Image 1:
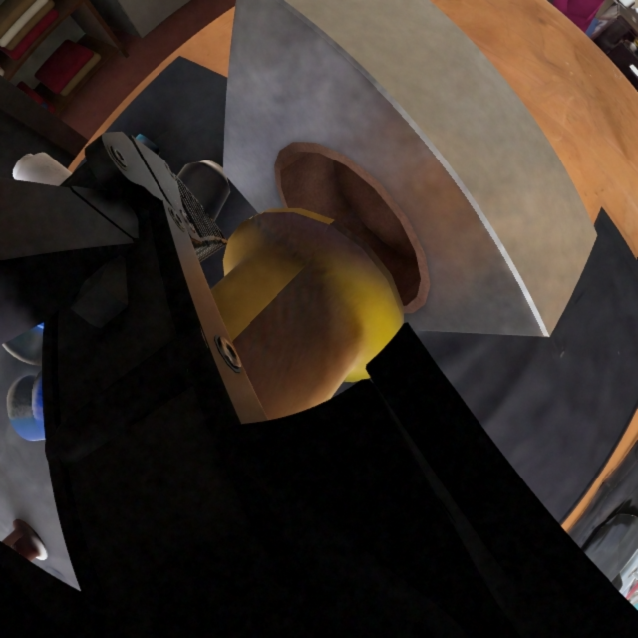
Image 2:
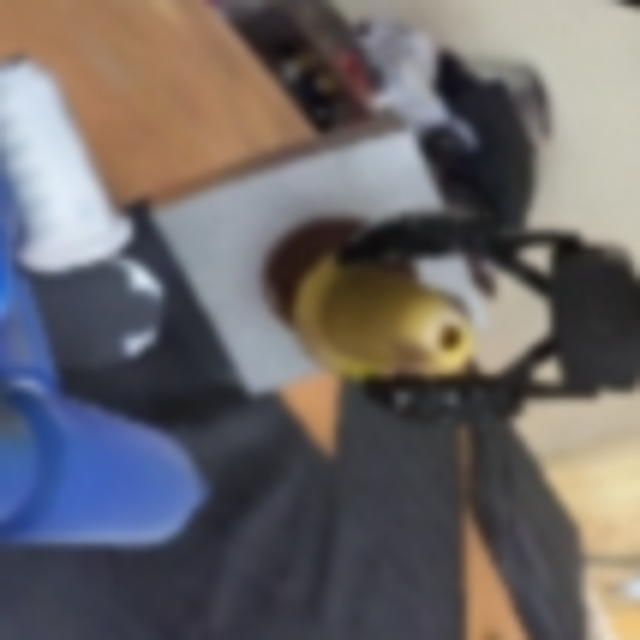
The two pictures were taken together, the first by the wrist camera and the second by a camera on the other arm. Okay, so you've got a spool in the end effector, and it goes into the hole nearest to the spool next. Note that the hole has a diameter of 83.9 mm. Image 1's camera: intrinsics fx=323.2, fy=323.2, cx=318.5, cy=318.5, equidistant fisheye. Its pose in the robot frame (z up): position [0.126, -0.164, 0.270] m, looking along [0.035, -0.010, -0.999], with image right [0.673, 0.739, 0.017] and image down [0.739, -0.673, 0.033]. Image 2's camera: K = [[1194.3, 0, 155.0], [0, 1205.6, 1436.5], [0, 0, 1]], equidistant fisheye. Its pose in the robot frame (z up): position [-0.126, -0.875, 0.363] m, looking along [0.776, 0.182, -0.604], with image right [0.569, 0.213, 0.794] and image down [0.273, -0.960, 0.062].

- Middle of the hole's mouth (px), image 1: [343, 235]
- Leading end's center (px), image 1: [306, 303]
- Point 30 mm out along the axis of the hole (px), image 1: [293, 277]
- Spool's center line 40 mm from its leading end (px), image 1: [248, 369]
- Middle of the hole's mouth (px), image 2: [340, 282]
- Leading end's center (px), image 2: [355, 313]
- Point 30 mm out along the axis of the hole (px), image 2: [344, 295]
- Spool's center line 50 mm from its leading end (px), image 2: [405, 325]
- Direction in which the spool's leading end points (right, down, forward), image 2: [-0.42, -0.78, 0.46]
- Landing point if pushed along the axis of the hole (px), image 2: [350, 297]
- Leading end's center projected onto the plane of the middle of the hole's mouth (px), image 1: [361, 254]

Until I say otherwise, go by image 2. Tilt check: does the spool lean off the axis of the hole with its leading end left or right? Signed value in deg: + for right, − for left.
-29

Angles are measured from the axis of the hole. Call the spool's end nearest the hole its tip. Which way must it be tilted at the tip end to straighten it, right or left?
right

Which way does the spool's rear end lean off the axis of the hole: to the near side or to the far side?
Near side

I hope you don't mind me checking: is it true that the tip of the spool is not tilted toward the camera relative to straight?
Yes

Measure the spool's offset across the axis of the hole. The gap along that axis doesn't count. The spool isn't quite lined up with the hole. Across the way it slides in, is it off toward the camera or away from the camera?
away

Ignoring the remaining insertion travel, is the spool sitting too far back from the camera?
Yes.

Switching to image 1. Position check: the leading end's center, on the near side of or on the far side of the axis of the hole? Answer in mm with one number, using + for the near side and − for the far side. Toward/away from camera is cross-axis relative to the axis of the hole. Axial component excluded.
1
